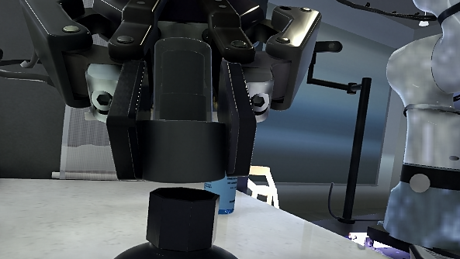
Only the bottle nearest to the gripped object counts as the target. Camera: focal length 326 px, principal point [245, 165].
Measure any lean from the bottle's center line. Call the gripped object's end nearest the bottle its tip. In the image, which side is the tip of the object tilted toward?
Right
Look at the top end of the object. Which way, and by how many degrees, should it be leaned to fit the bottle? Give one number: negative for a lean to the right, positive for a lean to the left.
-5°
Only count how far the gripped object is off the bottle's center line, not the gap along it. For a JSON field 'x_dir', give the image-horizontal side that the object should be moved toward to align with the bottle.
right
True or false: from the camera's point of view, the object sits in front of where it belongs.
False
